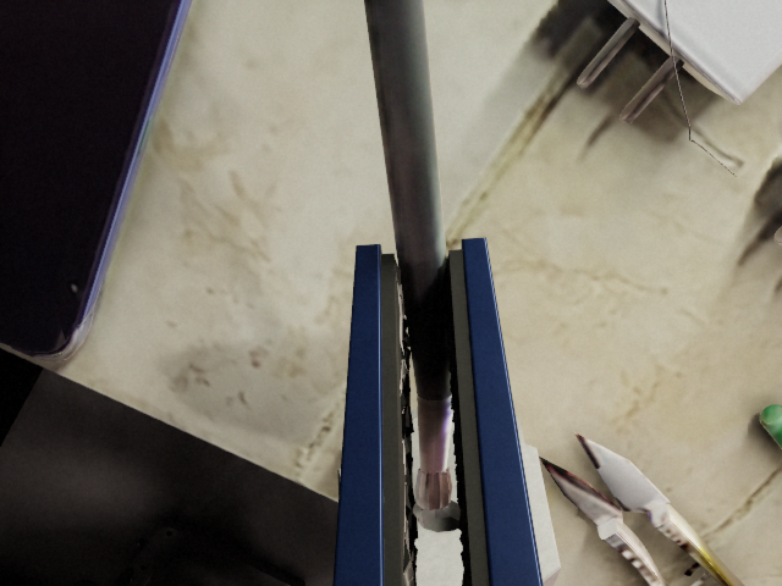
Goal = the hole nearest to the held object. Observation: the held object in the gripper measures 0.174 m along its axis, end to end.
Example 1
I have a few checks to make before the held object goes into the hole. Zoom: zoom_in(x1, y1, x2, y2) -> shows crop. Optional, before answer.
zoom_in(390, 430, 520, 560)
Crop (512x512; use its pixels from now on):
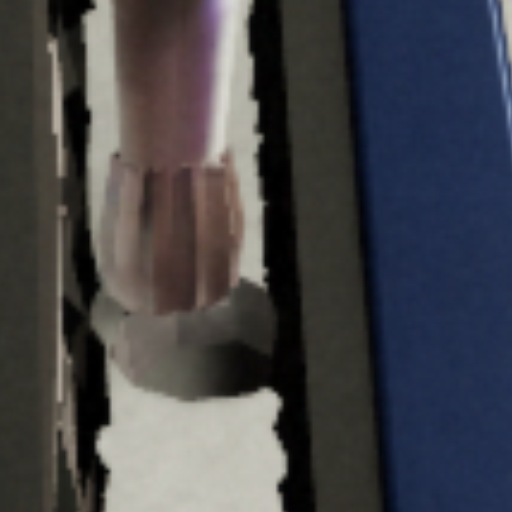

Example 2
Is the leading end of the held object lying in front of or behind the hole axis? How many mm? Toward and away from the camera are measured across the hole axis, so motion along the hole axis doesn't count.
2.0 mm behind

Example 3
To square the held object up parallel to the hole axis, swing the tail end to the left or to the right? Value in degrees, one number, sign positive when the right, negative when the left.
-1

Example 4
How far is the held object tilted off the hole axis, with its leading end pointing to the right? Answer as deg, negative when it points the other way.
-1

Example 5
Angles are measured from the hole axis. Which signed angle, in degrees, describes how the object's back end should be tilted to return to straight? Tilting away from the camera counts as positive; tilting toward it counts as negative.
-10°

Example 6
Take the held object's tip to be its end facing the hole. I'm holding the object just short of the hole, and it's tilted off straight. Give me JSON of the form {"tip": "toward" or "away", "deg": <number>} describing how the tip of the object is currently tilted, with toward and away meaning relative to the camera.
{"tip": "toward", "deg": 10}
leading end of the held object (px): [173, 303]
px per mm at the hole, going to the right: 17.4
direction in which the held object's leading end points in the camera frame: [0.07, 0.70, 0.71]

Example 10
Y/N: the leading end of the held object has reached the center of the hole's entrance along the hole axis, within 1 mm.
yes
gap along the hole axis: 0.4 mm
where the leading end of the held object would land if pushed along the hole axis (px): [173, 305]
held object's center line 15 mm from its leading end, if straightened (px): [163, 214]
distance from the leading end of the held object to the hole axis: 2.8 mm
